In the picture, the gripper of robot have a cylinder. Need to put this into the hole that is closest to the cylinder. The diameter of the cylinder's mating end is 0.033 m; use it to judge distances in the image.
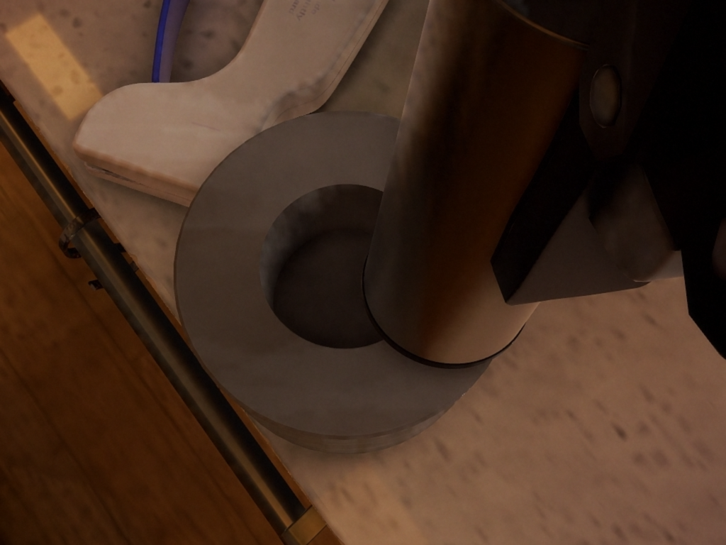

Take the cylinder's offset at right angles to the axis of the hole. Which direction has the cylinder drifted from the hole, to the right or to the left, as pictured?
It has drifted to the right.
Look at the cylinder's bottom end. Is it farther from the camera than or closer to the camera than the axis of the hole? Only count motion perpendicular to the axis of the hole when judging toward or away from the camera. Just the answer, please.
closer
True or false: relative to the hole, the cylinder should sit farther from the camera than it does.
True
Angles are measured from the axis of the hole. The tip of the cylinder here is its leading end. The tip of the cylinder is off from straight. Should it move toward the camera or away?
away
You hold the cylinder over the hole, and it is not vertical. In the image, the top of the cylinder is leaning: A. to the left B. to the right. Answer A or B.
B
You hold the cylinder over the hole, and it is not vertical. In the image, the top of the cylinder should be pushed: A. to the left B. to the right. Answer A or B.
A
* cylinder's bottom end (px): [445, 289]
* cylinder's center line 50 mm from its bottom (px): [519, 125]
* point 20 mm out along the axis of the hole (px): [344, 231]
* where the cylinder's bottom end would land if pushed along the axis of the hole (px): [438, 306]
